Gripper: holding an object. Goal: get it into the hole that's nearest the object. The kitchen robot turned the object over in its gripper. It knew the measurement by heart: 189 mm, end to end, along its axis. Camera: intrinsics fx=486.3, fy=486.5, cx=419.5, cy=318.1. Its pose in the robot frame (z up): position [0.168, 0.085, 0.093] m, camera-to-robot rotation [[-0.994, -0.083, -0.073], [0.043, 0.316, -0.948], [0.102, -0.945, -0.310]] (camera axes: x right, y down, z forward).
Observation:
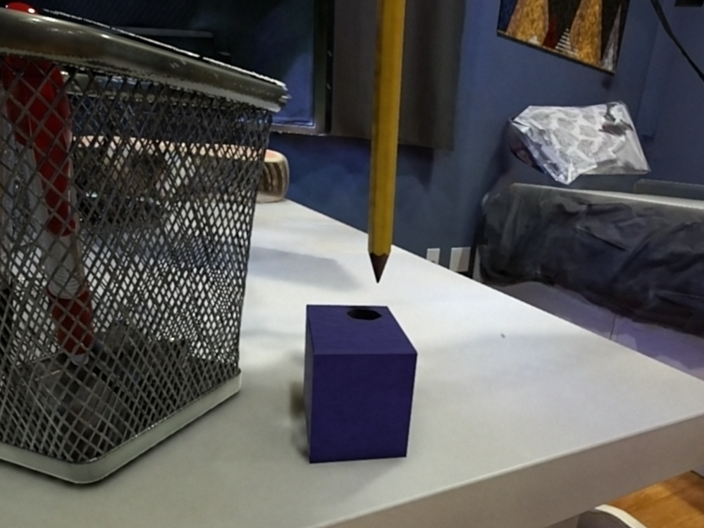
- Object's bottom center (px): [377, 283]
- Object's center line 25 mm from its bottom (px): [381, 212]
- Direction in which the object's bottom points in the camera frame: [-0.08, 0.94, 0.34]
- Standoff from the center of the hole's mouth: 12 mm
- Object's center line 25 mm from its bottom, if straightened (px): [383, 212]

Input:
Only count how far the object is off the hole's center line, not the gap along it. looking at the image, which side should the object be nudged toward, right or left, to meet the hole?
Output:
left

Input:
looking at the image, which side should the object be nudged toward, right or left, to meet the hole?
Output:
left

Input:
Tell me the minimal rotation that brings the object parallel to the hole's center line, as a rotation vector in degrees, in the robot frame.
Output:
[2, -2, 0]

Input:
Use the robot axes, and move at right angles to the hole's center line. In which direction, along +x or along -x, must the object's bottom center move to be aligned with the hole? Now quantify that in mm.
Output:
4 mm +x

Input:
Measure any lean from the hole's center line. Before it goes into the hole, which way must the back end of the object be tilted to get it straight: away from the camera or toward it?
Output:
The back end must be tilted 2° away from the camera.

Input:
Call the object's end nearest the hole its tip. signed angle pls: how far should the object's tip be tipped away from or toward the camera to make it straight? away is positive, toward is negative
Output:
-2°

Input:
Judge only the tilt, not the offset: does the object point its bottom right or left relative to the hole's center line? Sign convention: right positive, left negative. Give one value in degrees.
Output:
2

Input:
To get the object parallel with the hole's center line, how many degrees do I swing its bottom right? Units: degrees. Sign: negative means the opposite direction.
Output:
-2
